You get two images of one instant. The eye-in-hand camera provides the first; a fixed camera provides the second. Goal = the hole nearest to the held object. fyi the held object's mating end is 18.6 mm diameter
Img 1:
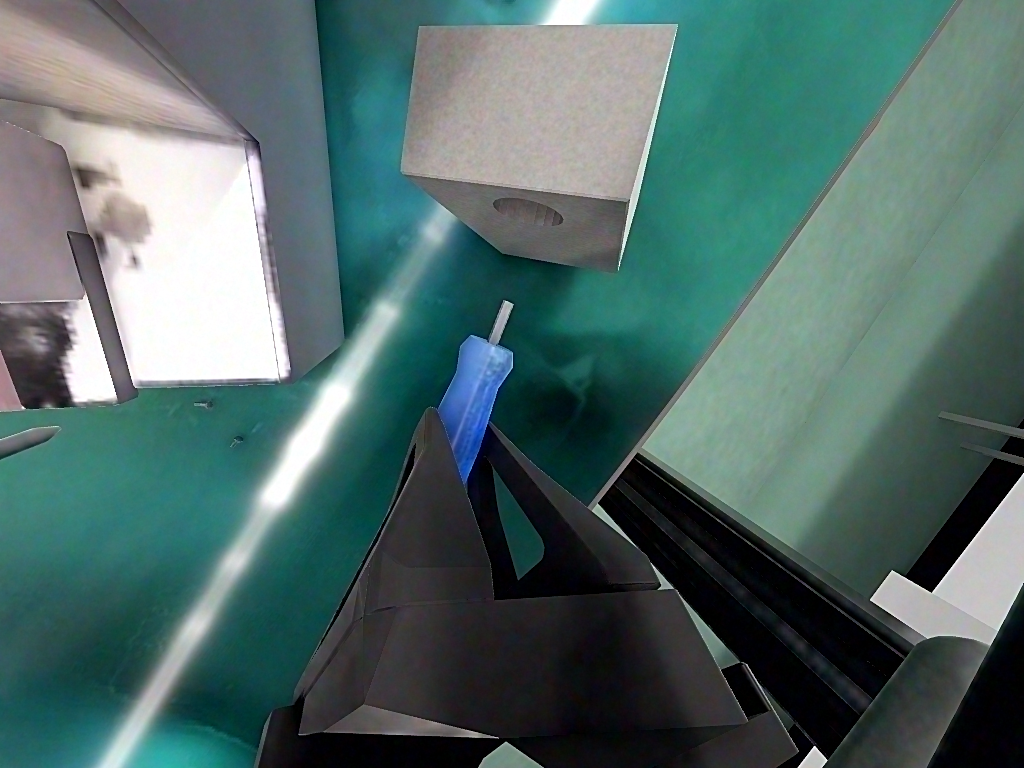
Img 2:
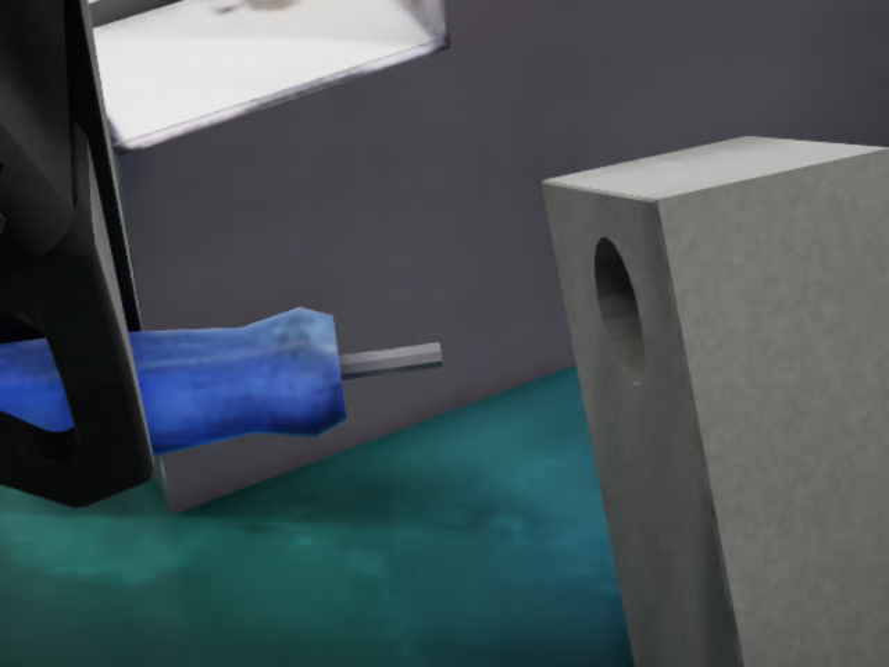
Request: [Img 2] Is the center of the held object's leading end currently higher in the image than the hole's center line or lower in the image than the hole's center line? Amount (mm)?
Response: 0 mm

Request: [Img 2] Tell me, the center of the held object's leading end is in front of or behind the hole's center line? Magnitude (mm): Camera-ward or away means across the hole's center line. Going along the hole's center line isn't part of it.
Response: 0 mm

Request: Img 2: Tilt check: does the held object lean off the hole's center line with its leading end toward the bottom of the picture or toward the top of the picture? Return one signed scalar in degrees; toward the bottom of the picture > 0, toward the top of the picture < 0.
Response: 5

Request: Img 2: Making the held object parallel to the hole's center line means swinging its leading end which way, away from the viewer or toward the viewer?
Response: Away
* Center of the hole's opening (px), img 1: (528, 213)
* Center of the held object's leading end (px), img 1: (508, 302)
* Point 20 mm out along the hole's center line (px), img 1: (515, 274)
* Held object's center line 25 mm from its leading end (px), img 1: (483, 366)
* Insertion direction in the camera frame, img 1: [0.22, -0.95, -0.21]
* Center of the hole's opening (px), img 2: (619, 311)
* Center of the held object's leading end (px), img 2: (440, 354)
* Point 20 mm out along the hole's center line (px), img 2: (498, 338)
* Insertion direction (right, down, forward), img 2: [0.96, -0.22, 0.19]
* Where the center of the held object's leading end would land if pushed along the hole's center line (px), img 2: (619, 314)
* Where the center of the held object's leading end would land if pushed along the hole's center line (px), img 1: (527, 213)
